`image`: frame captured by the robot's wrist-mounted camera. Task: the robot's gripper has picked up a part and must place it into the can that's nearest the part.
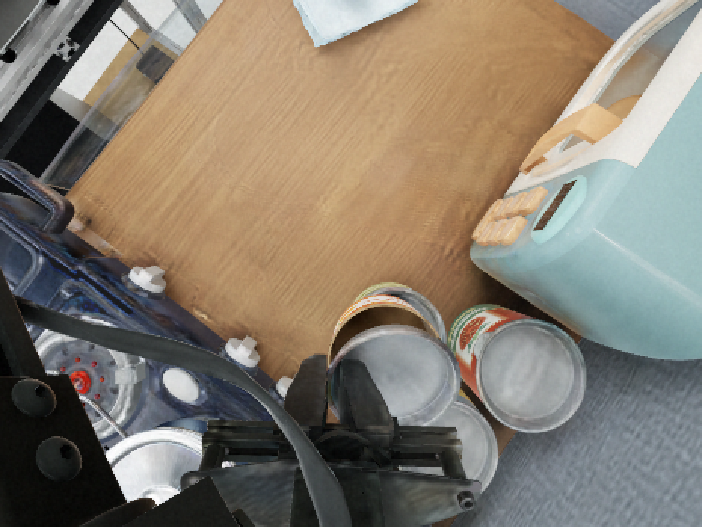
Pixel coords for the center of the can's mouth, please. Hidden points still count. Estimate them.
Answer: (386, 363)
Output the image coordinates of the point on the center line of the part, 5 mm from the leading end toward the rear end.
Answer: (392, 380)
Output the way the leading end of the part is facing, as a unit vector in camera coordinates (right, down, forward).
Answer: [-0.06, -0.38, 0.92]
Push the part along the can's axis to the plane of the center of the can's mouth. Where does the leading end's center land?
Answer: (388, 364)
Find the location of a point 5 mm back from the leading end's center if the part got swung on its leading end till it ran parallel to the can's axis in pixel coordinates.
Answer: (391, 376)
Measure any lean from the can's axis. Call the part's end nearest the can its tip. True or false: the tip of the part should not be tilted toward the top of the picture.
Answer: True
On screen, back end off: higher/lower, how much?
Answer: Lower, 27°
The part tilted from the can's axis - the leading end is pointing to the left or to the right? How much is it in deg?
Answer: Left, 4 degrees
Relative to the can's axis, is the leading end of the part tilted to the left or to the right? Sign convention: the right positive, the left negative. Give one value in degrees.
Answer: -4
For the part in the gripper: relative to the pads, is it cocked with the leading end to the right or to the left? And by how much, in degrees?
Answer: Left, 2 degrees
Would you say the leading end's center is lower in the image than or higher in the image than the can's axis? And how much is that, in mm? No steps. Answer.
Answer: Lower, 0.5 mm
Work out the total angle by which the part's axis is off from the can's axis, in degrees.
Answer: 27 degrees
